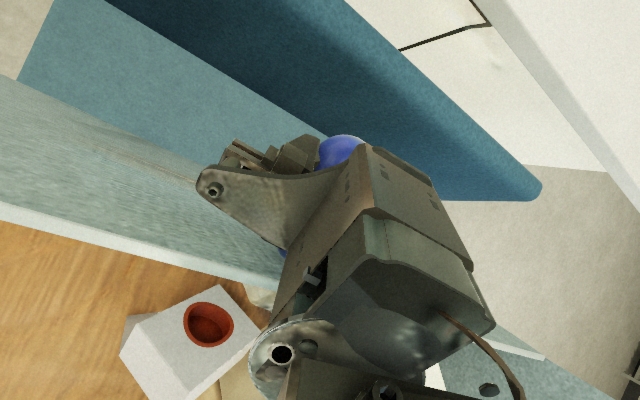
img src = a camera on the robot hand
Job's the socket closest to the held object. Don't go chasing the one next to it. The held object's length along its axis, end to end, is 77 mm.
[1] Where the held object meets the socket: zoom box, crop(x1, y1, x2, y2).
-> crop(130, 190, 340, 400)
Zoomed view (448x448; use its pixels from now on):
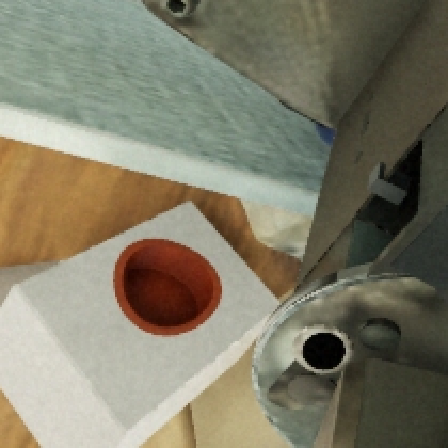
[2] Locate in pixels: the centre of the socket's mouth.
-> [168, 284]
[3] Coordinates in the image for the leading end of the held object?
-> [331, 145]
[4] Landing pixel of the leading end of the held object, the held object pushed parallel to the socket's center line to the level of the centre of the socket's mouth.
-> [200, 322]
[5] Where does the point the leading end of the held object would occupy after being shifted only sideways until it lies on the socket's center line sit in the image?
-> [291, 105]
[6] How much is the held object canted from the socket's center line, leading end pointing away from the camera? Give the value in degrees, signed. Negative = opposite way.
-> -6.9
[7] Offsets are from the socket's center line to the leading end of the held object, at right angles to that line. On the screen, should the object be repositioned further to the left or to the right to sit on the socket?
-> It should be repositioned further to the left.
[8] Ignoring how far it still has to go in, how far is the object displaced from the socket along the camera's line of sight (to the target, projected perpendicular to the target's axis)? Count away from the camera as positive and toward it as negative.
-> -4.9 mm
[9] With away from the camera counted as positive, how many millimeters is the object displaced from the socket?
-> -4.9 mm
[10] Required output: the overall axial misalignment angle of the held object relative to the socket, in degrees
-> 7.5
